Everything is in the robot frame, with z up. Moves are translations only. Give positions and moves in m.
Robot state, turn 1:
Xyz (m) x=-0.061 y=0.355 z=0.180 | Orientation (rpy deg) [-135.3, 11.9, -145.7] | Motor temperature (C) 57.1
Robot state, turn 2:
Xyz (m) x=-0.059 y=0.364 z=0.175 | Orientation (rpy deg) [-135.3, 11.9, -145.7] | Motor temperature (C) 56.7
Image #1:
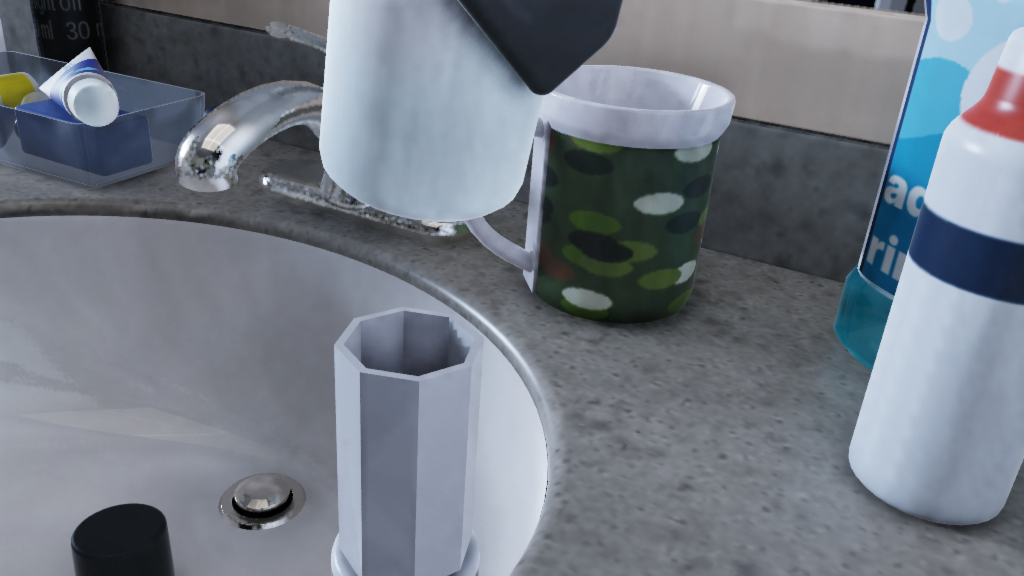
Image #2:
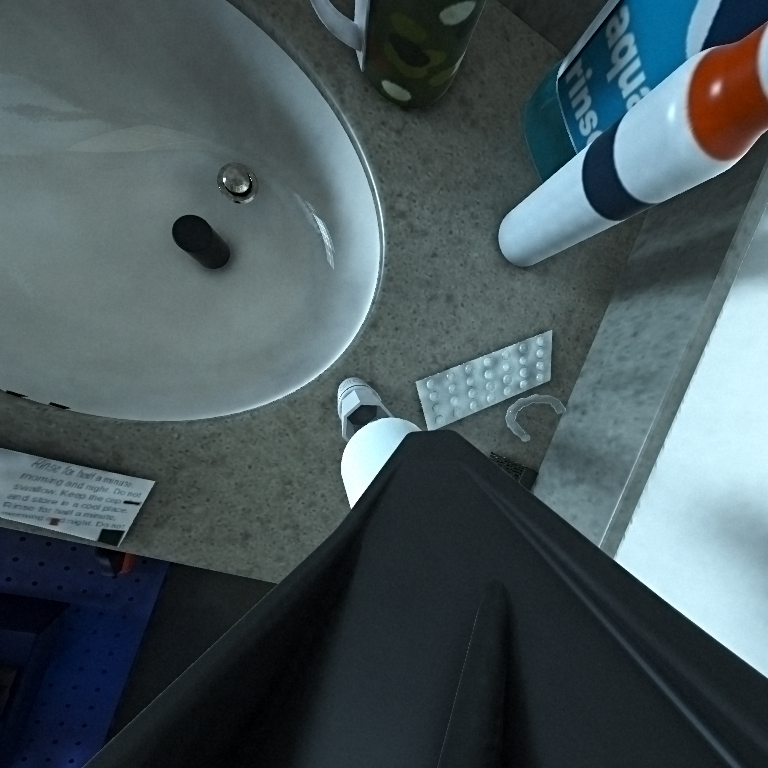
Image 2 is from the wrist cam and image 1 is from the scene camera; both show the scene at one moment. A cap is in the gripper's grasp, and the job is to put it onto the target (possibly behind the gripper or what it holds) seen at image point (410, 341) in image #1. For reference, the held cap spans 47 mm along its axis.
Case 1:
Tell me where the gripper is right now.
x=-0.059 y=0.364 z=0.175
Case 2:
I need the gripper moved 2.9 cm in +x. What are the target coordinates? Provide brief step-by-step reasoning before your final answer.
Now at x=-0.059 y=0.364 z=0.175
Move by x=0.029 y=0.000 z=0.000
x: -0.059 + 0.029 = -0.030
y: 0.364 + 0.000 = 0.364
z: 0.175 + 0.000 = 0.175
Answer: x=-0.030 y=0.364 z=0.175
